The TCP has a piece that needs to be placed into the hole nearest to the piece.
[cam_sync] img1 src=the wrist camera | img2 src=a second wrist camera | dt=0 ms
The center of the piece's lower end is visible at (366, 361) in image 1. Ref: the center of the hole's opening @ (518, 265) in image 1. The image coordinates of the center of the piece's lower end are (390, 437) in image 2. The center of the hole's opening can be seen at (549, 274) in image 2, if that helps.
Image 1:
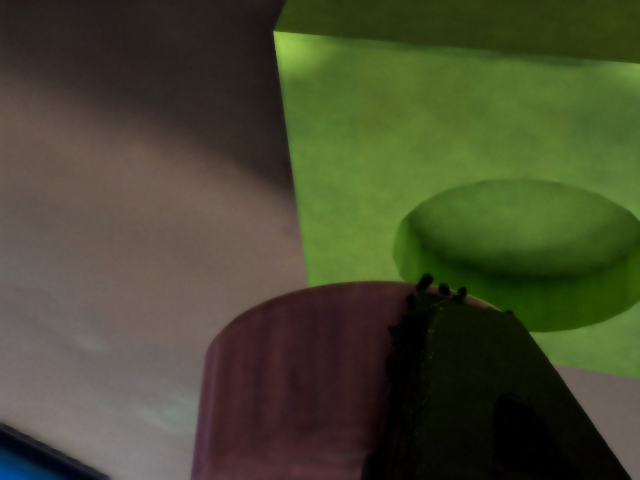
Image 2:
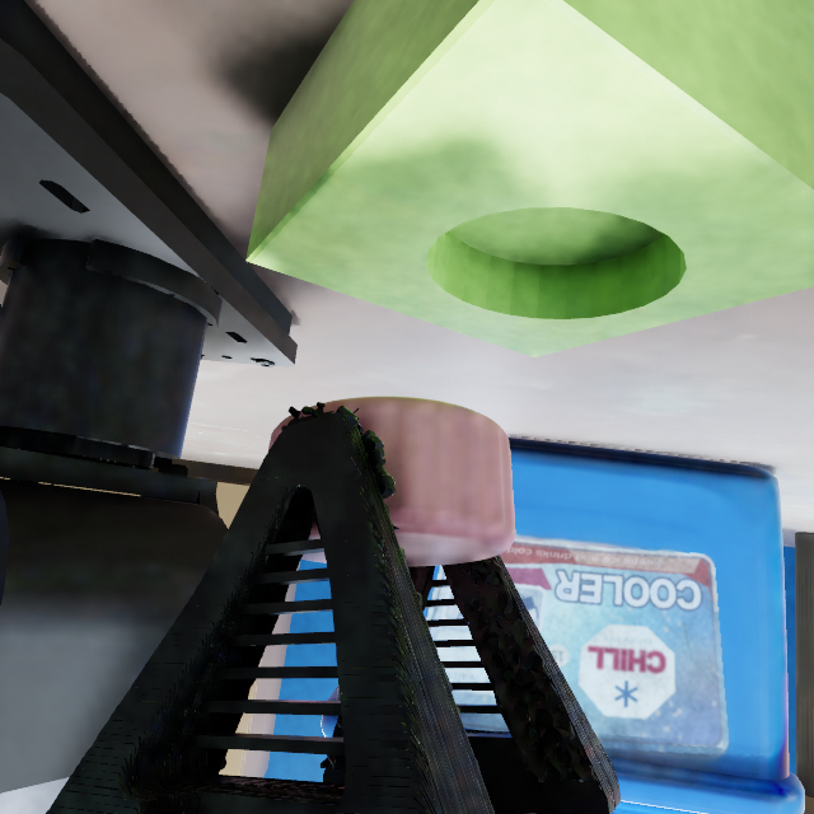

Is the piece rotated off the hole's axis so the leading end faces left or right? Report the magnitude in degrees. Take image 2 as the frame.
left, 7°
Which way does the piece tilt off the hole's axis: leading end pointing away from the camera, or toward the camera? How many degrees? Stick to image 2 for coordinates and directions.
away, 10°
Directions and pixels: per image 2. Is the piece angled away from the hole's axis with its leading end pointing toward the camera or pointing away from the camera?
away
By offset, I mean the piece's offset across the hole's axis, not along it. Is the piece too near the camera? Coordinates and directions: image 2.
No
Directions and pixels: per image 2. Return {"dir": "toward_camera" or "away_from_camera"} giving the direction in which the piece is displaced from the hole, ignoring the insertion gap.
{"dir": "away_from_camera"}
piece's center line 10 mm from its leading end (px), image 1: (369, 418)
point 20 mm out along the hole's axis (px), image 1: (512, 346)
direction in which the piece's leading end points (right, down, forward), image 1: [0.00, -0.80, 0.60]
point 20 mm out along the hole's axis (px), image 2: (542, 360)
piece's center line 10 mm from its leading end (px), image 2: (389, 480)
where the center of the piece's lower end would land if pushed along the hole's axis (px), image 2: (411, 279)
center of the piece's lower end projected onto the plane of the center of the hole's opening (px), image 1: (402, 188)
